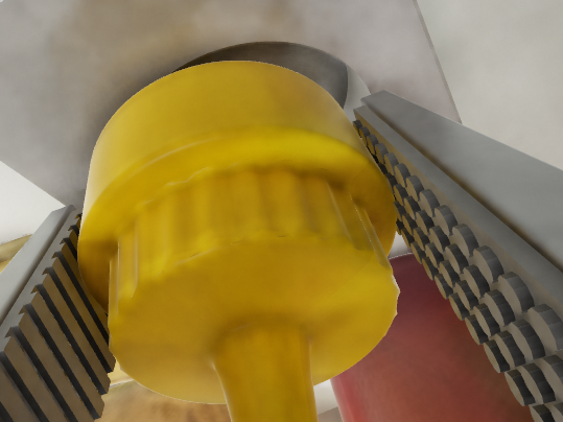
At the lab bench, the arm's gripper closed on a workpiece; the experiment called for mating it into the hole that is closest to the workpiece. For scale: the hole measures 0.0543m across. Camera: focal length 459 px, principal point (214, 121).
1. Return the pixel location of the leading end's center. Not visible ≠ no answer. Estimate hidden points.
(225, 177)

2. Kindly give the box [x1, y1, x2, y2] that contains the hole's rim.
[122, 42, 375, 235]

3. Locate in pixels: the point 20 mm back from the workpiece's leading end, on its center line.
(242, 256)

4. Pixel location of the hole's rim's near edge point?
(228, 46)

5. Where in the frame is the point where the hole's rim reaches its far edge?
(268, 231)

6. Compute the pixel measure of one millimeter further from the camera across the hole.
3.4

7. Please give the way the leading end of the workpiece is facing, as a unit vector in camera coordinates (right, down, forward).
[-0.12, -0.57, 0.82]

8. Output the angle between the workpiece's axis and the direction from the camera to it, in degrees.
43

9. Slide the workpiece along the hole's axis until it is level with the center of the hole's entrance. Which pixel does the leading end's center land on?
(221, 160)

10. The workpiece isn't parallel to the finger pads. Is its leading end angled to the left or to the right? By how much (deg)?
0 deg

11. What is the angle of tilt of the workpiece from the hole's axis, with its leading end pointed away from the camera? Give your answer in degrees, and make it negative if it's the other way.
4

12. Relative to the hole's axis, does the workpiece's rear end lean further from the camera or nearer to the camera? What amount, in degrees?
4 deg nearer
